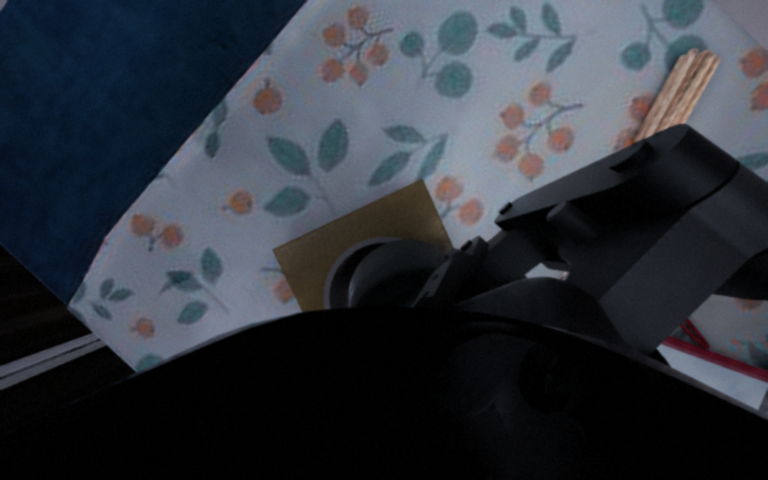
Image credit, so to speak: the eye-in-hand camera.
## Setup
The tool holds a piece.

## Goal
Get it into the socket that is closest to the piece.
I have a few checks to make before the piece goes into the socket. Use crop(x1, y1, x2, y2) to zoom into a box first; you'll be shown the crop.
crop(230, 120, 540, 430)
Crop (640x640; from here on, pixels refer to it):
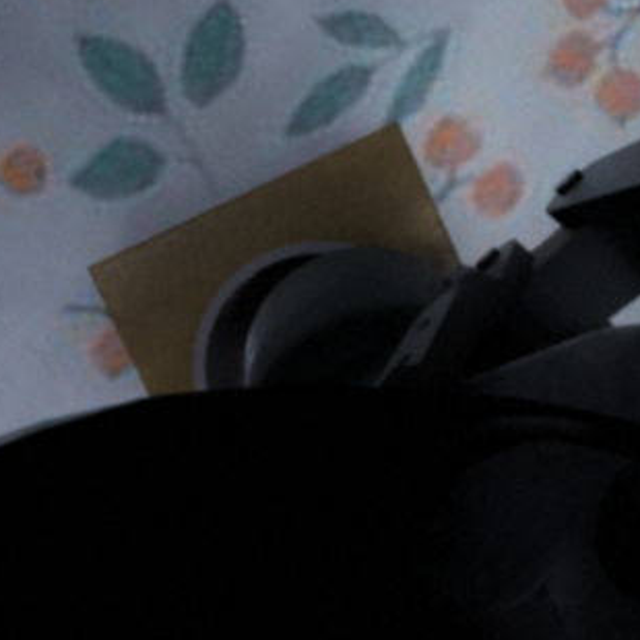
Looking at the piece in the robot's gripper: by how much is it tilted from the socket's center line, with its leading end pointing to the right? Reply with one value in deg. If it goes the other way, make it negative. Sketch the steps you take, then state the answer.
Leading end at [365, 365]
10 mm back along its center line: [369, 378]
If it were straight, that would be at [367, 376]
The difference has a component of 2.7 px to the right
At about 3.34 px/mm, that's 2.7 / 3.34 = 0.8 mm
Its back end leans asin(0.8 / 10) = 5° that way, so its leading end points to the left
Answer: -5
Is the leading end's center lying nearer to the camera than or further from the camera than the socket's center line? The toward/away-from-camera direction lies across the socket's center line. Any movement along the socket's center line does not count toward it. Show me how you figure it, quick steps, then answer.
Leading end at [365, 365], socket at [320, 370]
Gap along the axis ≈ 5.3 mm
Pushed straight in, it lands at [365, 360]
Its miss has a component of 11.0 px nearer to the camera
Scale that way ≈ 2.94 px/mm
Offset = 11.0 / 2.94 = 3.7 mm
Answer: nearer
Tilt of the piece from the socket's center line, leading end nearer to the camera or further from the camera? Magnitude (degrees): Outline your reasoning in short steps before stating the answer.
If it were straight, the piece would be seen about 18° from end-on
It's seen about 23° from end-on
Its back end leans 23 - 18 = 5° further from the camera, so its leading end points nearer to the camera
Answer: nearer, 5°
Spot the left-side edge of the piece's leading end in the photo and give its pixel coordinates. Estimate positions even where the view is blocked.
[244, 365]
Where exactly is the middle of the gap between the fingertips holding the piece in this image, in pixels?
[383, 398]
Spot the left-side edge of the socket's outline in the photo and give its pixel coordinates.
[205, 367]
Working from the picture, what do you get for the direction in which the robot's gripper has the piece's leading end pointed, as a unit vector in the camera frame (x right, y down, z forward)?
[-0.02, -0.14, 0.99]
